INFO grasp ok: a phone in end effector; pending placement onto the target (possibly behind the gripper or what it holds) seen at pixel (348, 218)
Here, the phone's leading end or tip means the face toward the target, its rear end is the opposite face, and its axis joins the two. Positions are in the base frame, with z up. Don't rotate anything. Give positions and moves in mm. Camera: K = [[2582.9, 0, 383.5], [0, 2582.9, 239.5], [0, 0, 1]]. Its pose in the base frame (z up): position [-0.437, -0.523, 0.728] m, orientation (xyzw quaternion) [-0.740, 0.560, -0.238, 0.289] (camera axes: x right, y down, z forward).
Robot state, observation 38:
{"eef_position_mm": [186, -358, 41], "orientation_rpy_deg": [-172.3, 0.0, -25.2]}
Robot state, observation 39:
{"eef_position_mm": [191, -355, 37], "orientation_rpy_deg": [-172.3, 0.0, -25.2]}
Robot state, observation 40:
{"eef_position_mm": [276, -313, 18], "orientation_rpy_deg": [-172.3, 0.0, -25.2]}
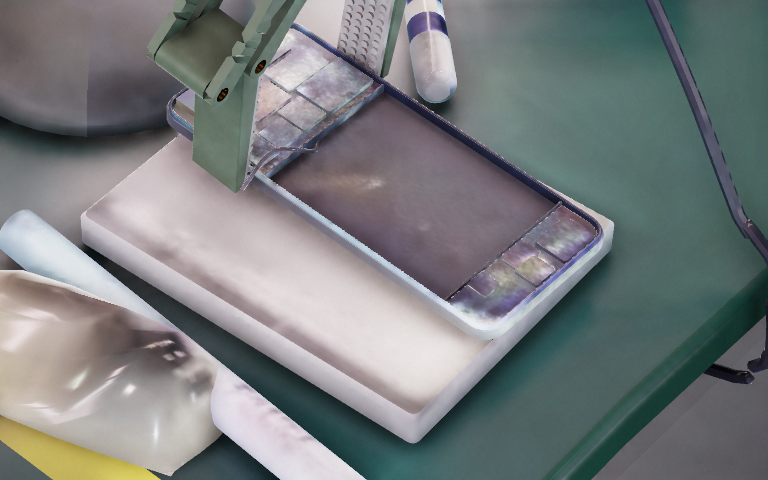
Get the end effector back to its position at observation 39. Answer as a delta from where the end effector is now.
[-85, -42, 19]

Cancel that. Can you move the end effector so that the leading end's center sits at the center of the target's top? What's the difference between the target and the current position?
[-19, 8, -6]
